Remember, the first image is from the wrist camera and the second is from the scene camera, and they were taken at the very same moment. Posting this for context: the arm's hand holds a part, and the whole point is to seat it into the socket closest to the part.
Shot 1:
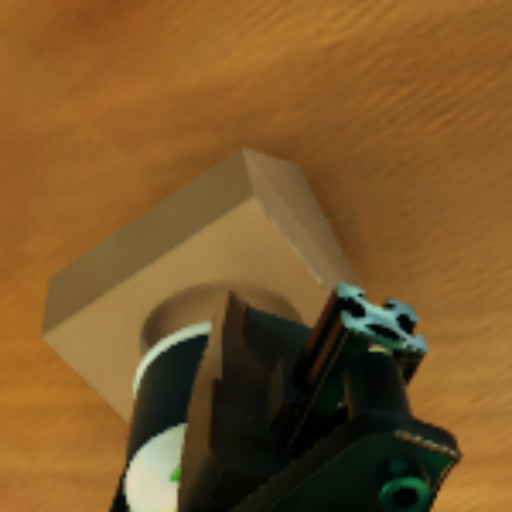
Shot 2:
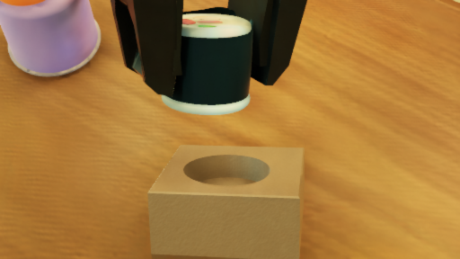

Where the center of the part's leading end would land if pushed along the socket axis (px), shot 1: (217, 301)
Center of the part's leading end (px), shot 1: (230, 389)
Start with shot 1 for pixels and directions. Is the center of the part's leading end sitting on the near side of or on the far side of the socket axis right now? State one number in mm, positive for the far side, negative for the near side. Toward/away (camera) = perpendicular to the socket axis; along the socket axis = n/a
-12
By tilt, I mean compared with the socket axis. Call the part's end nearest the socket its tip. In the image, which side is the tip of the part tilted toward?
Right
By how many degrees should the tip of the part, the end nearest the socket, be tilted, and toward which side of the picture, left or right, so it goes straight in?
3° to the left
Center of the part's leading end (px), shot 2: (206, 101)
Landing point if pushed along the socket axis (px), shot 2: (208, 178)
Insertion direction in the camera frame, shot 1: [-0.10, -0.44, 0.89]
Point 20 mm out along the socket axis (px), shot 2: (225, 120)
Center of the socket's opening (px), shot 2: (227, 169)
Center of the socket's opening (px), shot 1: (223, 347)
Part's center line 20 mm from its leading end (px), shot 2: (206, 48)
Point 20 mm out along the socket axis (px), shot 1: (232, 405)
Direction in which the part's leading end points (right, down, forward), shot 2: [-0.01, 0.94, 0.34]
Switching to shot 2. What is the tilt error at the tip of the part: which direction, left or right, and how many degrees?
Left, 2°
